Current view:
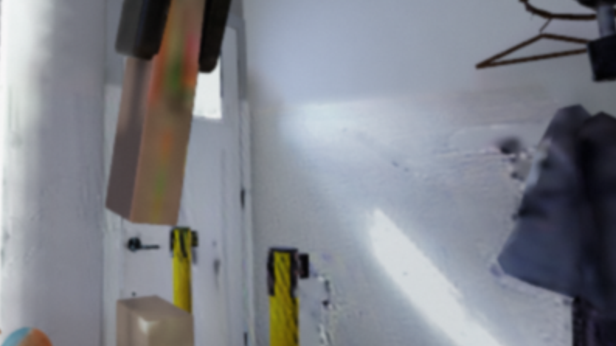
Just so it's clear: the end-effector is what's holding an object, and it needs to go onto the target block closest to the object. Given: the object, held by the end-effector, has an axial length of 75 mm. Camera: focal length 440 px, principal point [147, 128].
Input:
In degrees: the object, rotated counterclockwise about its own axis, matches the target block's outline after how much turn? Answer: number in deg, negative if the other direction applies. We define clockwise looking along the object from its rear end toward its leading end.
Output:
1

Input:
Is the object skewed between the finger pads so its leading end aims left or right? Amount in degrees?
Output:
1 deg left

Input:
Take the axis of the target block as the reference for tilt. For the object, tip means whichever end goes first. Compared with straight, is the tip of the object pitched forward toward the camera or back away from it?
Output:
The tip is pitched back away from the camera.

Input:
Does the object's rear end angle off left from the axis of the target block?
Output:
No

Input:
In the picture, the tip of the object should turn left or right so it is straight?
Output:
right

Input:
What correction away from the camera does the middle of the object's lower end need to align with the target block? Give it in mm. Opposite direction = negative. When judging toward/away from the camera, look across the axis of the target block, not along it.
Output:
1.2
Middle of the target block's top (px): [152, 306]
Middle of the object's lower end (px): [138, 216]
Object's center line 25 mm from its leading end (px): [150, 137]
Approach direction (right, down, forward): [0.00, 0.99, -0.12]
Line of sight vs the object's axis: 82 deg
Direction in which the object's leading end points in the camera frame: [-0.15, 0.99, -0.05]

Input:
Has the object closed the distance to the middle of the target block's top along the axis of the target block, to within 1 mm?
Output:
No
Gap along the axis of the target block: 27.2 mm
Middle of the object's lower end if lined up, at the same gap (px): [151, 216]
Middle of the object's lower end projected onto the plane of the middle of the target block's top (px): [138, 307]
